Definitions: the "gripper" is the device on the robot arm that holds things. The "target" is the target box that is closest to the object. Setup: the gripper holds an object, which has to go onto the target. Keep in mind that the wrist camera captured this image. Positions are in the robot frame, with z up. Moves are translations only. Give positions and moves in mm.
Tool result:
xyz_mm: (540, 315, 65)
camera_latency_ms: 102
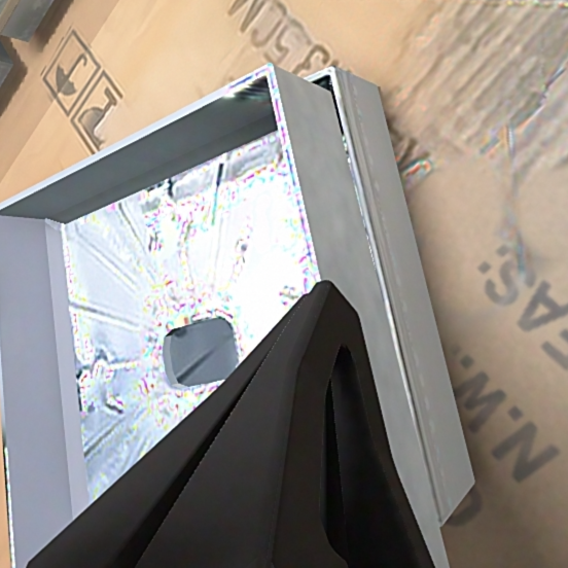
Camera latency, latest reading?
102 ms
